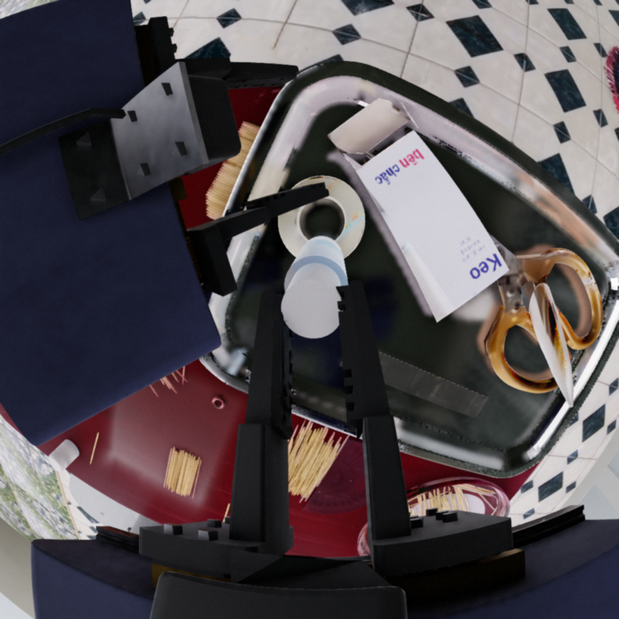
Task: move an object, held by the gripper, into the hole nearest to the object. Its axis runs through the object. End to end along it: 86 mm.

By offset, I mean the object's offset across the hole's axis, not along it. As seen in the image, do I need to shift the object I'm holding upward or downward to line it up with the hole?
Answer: upward
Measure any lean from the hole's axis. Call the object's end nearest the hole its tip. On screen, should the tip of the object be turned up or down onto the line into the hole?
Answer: down
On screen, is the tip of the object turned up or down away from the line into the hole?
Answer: up
